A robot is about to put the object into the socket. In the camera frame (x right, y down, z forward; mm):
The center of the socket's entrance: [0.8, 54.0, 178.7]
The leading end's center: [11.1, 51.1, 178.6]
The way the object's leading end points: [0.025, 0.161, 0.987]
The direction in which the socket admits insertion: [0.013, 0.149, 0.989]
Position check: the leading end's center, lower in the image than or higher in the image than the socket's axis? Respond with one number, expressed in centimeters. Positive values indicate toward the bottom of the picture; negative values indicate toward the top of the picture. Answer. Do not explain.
-0.28
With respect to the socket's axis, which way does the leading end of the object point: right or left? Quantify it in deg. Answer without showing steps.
right, 1°
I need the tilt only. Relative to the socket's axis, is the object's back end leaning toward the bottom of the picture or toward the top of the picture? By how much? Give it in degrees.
up, 1°
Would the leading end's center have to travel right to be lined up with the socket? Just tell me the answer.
no
